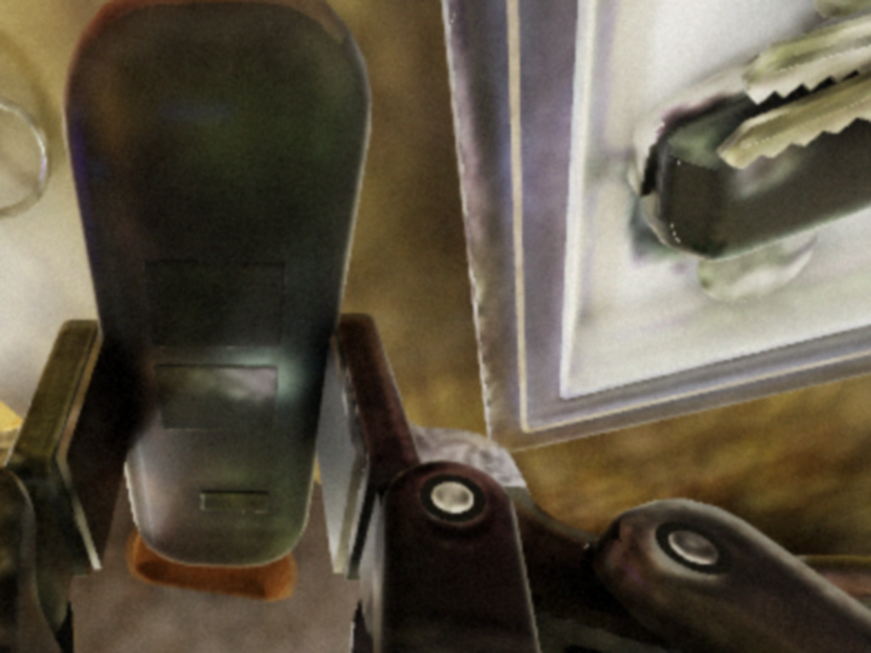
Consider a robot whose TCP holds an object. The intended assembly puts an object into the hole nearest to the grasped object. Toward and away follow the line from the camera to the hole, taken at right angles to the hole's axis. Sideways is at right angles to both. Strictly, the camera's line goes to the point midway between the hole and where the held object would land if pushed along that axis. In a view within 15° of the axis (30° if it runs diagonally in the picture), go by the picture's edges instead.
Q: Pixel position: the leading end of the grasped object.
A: (220, 553)

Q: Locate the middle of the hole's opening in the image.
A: (213, 561)

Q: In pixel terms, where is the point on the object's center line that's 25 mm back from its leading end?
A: (219, 473)

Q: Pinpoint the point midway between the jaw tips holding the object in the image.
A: (219, 369)

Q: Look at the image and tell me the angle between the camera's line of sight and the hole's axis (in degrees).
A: 30

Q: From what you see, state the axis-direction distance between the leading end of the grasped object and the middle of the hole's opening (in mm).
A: 8.3

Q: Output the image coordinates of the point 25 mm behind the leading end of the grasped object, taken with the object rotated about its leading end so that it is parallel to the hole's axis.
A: (249, 492)

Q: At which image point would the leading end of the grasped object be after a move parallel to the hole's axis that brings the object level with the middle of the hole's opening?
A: (213, 570)

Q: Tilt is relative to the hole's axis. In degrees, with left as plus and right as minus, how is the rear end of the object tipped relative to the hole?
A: +16°

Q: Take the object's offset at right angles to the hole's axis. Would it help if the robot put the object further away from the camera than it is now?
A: Yes

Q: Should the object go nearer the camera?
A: No

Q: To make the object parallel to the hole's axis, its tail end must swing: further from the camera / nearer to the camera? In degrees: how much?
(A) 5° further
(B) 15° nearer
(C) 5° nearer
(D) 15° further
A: C
